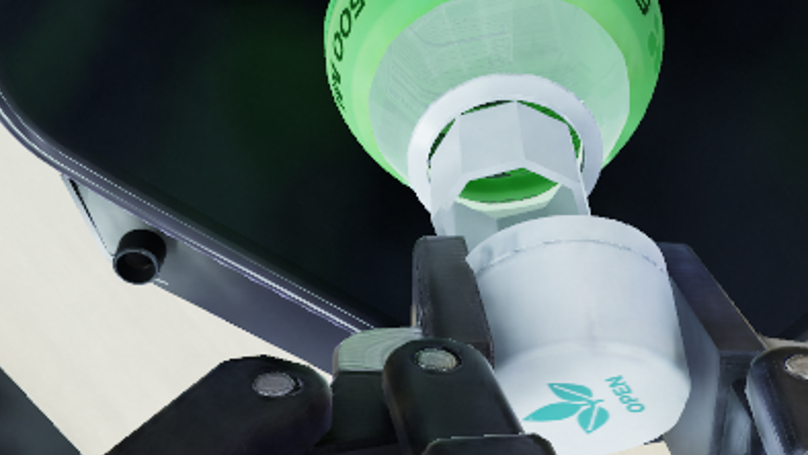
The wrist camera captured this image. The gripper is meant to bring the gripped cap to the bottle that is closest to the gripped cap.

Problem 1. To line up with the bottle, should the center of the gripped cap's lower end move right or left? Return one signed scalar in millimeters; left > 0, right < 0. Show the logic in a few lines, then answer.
Leading end at x=558, y=278, bottle at x=512, y=226
Gap along the axis ≈ 10.3 mm
Pushed straight on, it lands at x=551, y=236
Its miss has a component of 36.7 px right
Scale that way ≈ 6.71 px/mm
Offset = 36.7 / 6.71 = 5.5 mm
=> 5.5
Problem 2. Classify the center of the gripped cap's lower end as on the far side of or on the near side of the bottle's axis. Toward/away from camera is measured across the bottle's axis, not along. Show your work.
Leading end at x=558, y=278, bottle at x=512, y=226
Gap along the axis ≈ 10.3 mm
Pushed straight on, it lands at x=551, y=236
Its miss has a component of 13.9 px to the far side
Scale that way ≈ 5.32 px/mm
Offset = 13.9 / 5.32 = 2.6 mm
=> far side
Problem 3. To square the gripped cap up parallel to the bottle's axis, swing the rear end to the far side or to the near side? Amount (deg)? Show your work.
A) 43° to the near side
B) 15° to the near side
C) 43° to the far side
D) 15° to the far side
Leading end at x=558, y=278
20 mm back along its center line: x=576, y=402
If it were straight, that would be at x=575, y=376
The difference has a component of 29.7 px to the far side
At about 5.64 px/mm, that's 29.7 / 5.64 = 5.3 mm
Its rear end leans asin(5.3 / 20) = 15° that way, so its leading end points to the near side
=> B
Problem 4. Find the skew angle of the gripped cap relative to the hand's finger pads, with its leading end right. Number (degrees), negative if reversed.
0
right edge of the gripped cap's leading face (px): x=665, y=266
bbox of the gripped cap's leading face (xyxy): [455, 213, 664, 335]
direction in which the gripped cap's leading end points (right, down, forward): [0.04, -0.73, 0.68]
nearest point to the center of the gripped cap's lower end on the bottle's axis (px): x=517, y=269
